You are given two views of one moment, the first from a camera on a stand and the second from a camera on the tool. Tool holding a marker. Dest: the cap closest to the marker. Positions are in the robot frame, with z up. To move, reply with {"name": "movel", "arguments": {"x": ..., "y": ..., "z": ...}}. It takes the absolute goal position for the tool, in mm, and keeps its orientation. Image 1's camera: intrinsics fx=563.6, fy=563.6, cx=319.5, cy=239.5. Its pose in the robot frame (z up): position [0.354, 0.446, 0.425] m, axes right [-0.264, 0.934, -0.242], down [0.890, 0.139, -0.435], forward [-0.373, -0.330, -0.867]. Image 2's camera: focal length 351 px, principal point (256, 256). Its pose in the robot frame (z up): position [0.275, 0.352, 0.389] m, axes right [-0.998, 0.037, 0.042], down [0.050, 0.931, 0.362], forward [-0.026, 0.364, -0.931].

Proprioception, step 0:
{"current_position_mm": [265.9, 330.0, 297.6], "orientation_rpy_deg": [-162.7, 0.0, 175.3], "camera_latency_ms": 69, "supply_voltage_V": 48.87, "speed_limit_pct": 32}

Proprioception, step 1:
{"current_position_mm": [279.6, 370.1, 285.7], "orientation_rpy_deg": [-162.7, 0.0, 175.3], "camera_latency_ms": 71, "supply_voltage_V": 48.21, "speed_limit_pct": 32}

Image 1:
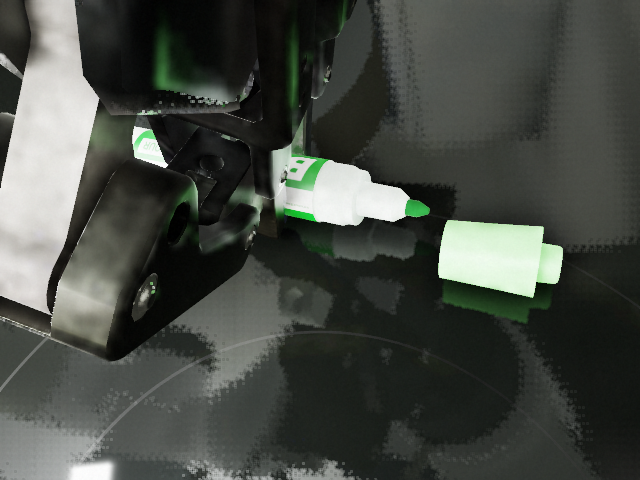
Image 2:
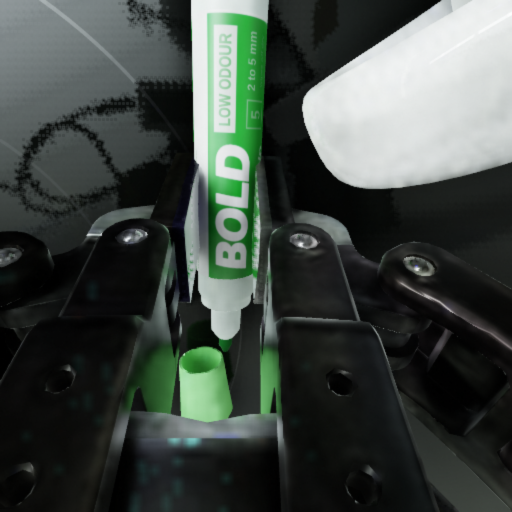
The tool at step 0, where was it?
[265.9, 330.0, 297.6]

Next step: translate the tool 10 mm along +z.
{"name": "movel", "arguments": {"x": 279.6, "y": 370.1, "z": 295.7}}
